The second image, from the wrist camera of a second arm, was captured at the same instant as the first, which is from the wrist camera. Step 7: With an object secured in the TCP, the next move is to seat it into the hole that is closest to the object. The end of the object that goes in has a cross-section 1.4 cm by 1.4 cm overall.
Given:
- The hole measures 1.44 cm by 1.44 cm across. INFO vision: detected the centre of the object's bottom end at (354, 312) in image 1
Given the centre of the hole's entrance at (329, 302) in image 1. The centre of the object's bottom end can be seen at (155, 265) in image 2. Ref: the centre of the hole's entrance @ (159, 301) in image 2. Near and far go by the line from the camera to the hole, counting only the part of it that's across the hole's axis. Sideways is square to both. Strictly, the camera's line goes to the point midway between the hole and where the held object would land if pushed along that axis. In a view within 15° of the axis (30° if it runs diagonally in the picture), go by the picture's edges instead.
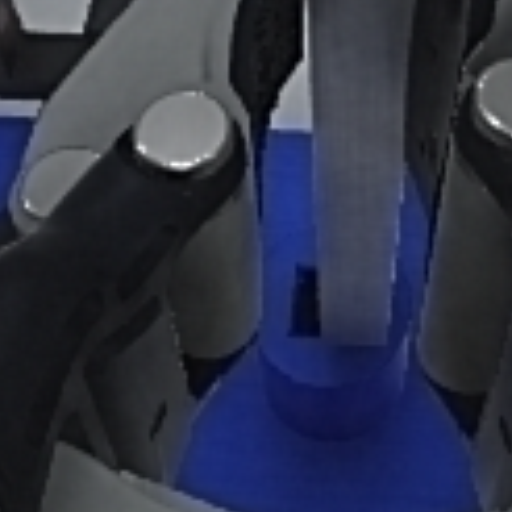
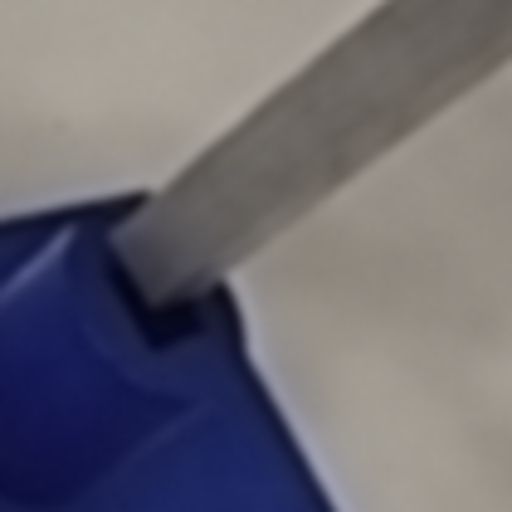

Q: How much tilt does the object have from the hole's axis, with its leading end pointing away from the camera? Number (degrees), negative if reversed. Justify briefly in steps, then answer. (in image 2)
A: If it were straight, the object would be seen about 52° from end-on
It's seen about 54° from end-on
Its back end leans 54 - 52 = 2° farther from the camera, so its leading end points closer to the camera
Final answer: -2
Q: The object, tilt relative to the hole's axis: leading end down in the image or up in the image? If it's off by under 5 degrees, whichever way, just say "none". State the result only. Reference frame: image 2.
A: none
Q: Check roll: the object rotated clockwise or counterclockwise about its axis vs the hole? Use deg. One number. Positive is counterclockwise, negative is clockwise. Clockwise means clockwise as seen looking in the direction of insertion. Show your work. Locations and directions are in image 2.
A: Across its leading end, its midline runs from (132, 229) to (178, 302)
Matched to the hole, that would run from (133, 229) to (177, 302)
So it's rolled about 1° counterclockwise
Final answer: 1
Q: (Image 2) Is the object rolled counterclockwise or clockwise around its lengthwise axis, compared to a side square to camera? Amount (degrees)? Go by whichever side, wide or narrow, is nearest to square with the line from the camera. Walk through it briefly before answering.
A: Across its leading end, its midline runs from (132, 229) to (178, 302)
Square to the camera, that would run from (125, 232) to (184, 298)
So it's rolled about 16° clockwise
Final answer: Clockwise, 16 degrees
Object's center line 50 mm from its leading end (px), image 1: (358, 217)
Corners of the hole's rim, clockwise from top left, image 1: (298, 266), (365, 270), (362, 339), (291, 335)
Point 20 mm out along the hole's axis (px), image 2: (241, 237)
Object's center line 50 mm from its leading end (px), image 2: (375, 87)
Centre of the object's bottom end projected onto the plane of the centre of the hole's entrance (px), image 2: (151, 268)
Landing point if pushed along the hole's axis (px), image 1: (354, 314)
